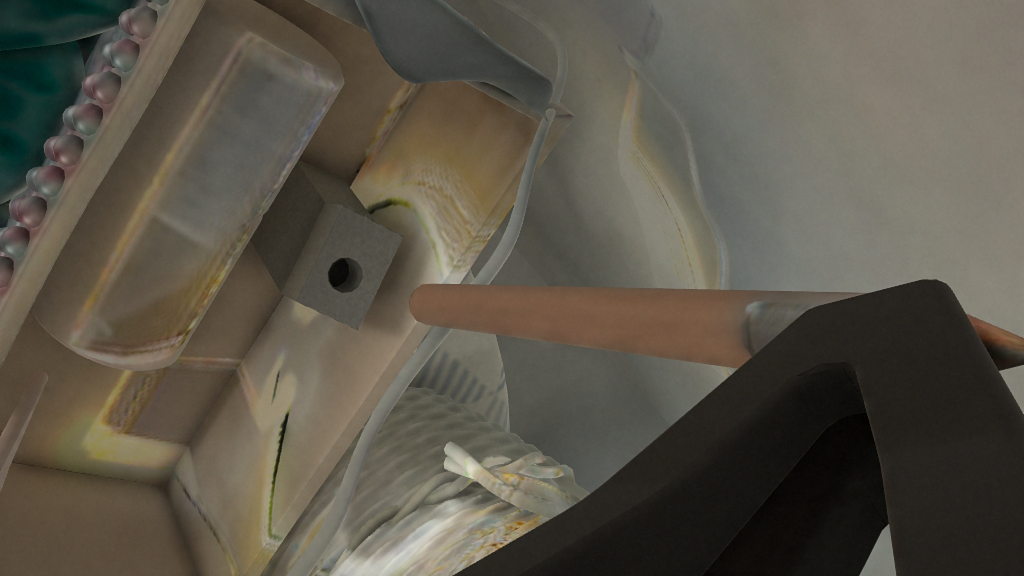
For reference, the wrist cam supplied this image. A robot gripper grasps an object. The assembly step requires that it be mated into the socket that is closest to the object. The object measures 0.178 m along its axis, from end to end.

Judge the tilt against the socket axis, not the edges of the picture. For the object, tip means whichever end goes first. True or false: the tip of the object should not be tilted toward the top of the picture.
False

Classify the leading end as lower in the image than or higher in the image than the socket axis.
Higher

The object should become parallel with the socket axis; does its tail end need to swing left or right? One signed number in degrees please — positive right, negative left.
+0.6

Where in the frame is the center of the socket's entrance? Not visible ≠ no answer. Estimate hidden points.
[345, 275]

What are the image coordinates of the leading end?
[428, 304]

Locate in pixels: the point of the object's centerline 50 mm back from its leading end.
[506, 310]

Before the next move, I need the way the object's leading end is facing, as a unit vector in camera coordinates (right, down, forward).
[-0.36, -0.01, 0.93]

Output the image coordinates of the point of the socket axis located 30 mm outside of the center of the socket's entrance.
[371, 284]

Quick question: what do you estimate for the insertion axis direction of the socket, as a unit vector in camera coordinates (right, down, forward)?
[-0.37, -0.10, 0.92]

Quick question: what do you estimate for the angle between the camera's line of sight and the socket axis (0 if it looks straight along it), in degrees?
14.3°

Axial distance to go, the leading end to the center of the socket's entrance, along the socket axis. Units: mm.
Hard to tell when looking along the axis: probably 63 to 98 mm. A look from the side would help.

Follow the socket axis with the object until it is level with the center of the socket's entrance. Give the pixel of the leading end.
[341, 272]

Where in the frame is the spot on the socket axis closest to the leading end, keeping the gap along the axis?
[433, 307]

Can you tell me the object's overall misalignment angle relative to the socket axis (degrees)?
5.0°
